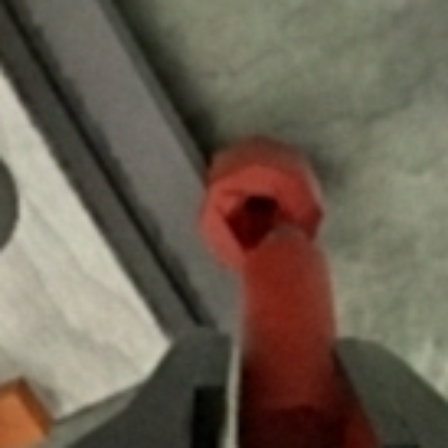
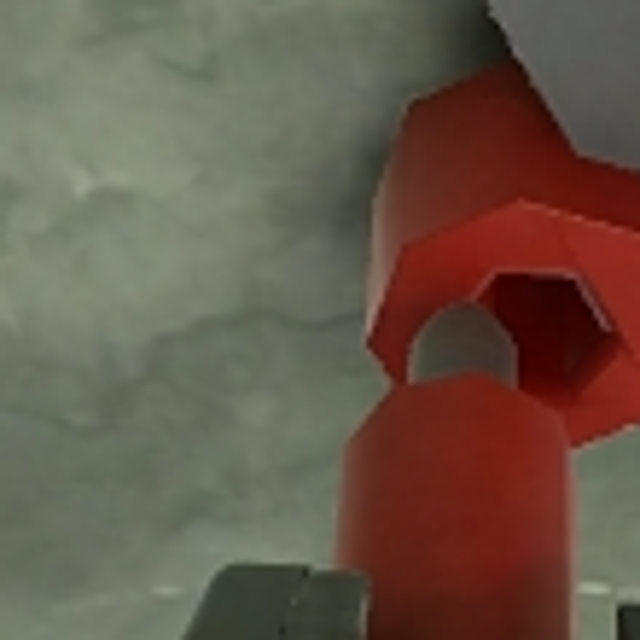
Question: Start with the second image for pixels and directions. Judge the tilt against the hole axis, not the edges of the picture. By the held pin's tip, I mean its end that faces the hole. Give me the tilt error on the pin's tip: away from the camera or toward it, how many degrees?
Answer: Away from the camera, 3°
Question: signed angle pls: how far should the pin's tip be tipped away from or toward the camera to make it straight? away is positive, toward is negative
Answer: -3°
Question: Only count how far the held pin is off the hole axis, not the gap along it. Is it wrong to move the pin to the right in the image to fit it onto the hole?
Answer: No
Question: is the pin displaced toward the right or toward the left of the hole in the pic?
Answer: toward the left
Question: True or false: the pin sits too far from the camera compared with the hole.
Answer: False
